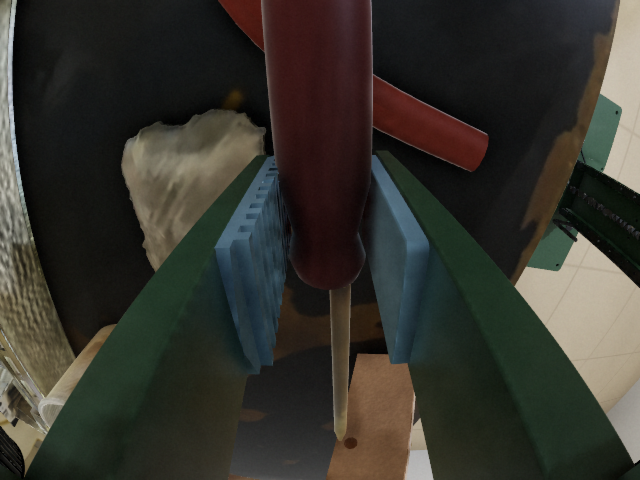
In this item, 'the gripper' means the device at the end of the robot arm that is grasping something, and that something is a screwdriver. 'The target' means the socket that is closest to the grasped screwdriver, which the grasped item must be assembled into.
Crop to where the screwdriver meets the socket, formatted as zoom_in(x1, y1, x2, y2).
zoom_in(300, 380, 400, 480)
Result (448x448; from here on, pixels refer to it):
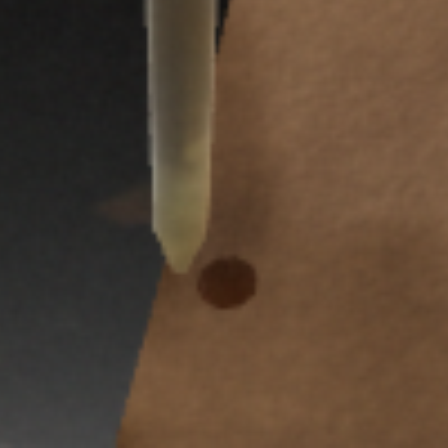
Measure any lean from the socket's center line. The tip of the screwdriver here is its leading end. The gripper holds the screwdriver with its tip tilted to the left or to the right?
The tip is tilted to the left.
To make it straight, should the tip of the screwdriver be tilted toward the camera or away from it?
The tip should be tilted 5° toward the camera.
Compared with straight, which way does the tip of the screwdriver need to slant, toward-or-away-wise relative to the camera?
Toward the camera
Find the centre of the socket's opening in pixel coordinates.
[227, 282]
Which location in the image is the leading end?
[180, 266]
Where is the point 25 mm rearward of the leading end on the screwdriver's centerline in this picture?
[178, 179]
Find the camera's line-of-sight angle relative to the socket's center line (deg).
26 degrees
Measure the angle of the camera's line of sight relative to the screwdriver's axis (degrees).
22 degrees
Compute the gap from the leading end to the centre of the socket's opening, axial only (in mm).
5.4 mm
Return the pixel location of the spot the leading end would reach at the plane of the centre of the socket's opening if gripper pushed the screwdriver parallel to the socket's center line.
[187, 284]
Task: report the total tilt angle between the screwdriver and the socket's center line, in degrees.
9 degrees
